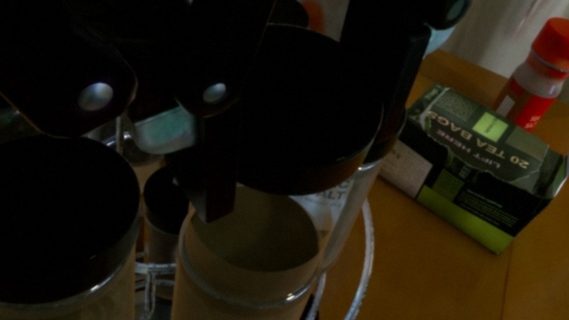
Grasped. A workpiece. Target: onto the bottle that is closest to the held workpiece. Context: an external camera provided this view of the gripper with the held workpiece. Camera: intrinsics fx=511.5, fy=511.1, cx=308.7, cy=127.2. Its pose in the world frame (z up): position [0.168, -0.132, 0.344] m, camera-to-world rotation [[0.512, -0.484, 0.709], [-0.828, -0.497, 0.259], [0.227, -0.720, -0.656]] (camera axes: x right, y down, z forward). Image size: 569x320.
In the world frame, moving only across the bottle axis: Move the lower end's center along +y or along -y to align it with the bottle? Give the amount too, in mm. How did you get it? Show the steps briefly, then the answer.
Move right ≈ 0.9 mm, along [0.40, -0.91, 0.00]
Move farther from the camera ≈ -7.7 mm, along [0.91, 0.40, 0.00]
y: 0.9 × -0.91 + -7.7 × 0.4 = -3.9 mm
=> -y, 3.9 mm
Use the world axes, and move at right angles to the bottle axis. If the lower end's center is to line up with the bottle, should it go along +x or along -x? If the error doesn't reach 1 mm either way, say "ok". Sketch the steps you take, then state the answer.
Move right ≈ 0.9 mm, along [0.40, -0.91, 0.00]
Move farther from the camera ≈ -7.7 mm, along [0.91, 0.40, 0.00]
x: 0.9 × 0.4 + -7.7 × 0.91 = -6.6 mm
=> -x
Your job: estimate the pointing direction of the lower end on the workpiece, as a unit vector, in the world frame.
[0.13, 0.06, -0.99]
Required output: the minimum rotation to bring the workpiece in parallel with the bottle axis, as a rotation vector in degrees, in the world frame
[-4, 7, 0]
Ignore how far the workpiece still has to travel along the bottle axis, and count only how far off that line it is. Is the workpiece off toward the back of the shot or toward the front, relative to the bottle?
Toward the back
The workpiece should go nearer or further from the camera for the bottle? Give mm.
Nearer, 7.7 mm.
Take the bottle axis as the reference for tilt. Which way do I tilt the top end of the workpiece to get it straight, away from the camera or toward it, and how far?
Away from the camera, 8 degrees
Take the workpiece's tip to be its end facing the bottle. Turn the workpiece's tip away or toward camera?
toward
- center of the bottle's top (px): (255, 233)
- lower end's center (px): (283, 119)
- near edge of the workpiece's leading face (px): (263, 193)
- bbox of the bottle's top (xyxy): [190, 184, 318, 292]
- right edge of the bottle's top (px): (318, 249)
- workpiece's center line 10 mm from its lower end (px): (290, 92)
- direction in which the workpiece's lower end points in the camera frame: [-0.21, 0.62, 0.76]
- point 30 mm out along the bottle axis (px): (274, 164)
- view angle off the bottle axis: 36°
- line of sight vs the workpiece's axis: 41°
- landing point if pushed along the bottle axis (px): (258, 212)
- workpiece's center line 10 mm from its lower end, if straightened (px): (291, 88)
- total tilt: 8°
